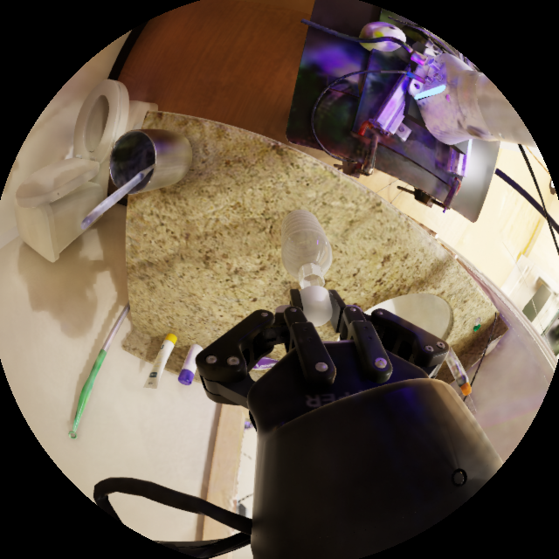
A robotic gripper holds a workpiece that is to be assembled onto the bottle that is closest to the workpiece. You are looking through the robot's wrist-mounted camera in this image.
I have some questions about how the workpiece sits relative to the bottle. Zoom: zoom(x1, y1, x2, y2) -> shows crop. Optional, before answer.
zoom(260, 250, 360, 350)
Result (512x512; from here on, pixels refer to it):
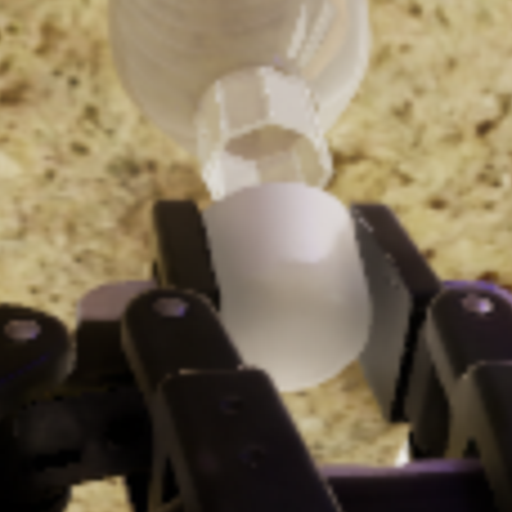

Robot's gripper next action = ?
Tilt the workpiece's back end 7° toward the camera, pivoting on its leading end. Move the workpiece 1.8 mm right and 4.5 mm toward the camera. Then push it straight on.
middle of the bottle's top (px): [268, 173]
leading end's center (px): [270, 243]
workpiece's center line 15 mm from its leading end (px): [282, 311]
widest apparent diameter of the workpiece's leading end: 171 px
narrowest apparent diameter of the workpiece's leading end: 117 px
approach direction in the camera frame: [0.03, -0.55, 0.83]
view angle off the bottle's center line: 35°
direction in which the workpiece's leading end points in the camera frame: [-0.01, -0.64, 0.76]
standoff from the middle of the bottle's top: 13.9 mm
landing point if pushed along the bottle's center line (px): [261, 195]
